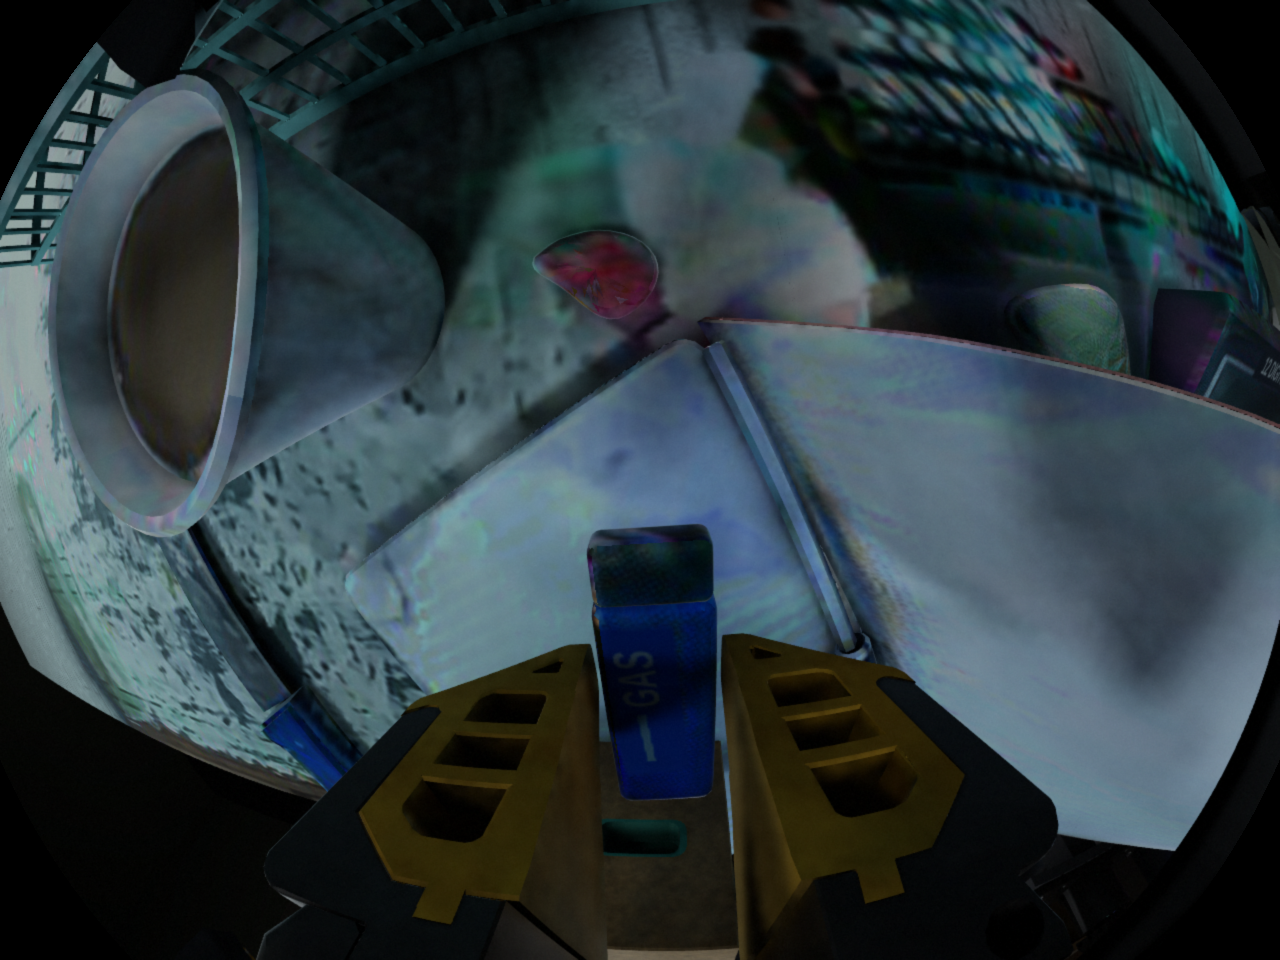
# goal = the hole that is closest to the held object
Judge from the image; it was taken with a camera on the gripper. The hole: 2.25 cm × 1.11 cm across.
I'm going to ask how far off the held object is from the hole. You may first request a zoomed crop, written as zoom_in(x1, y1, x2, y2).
zoom_in(420, 440, 940, 960)
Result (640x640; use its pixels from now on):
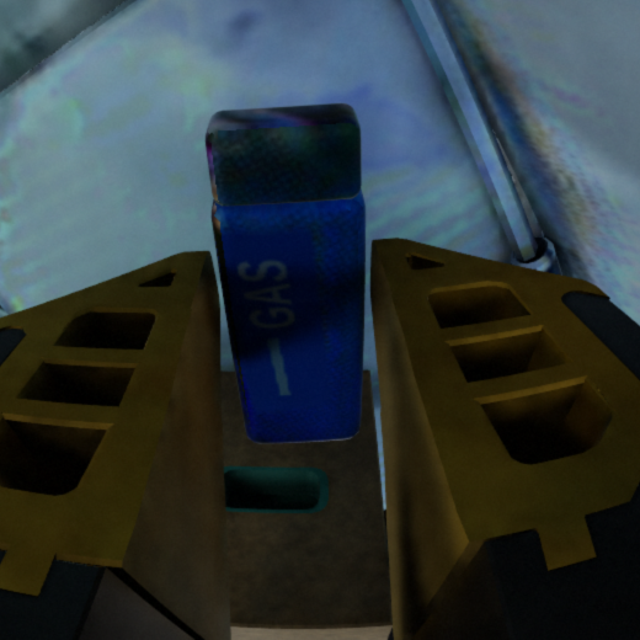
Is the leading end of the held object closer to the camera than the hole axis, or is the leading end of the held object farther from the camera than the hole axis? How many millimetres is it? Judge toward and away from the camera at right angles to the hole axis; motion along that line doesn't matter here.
Closer, 2.1 mm
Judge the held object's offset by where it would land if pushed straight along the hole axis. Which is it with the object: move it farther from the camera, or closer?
Move it farther from the camera, 2.1 mm.
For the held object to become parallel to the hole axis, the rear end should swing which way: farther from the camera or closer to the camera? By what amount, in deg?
0°
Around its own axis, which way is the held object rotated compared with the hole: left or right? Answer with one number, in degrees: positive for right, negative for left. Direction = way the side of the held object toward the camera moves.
2
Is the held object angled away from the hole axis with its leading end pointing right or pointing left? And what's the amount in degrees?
Right, 1°
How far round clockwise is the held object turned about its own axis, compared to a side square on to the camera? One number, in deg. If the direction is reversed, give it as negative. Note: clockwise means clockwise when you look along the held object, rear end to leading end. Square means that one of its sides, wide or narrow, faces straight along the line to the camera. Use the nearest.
1
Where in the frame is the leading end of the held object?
(303, 427)
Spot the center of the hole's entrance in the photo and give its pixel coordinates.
(269, 489)
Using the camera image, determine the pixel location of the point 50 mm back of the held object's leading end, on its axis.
(289, 220)
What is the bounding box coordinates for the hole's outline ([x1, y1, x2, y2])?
[218, 469, 319, 509]
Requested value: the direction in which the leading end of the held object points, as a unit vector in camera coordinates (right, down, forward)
[0.07, 0.95, 0.29]
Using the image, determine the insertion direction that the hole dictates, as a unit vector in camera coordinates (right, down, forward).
[0.05, 0.95, 0.30]
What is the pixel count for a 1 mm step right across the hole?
4.5
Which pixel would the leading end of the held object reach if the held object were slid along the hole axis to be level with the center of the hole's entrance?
(304, 494)
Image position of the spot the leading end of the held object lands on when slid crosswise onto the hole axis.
(262, 421)
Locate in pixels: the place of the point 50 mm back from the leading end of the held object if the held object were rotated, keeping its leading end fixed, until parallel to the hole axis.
(296, 221)
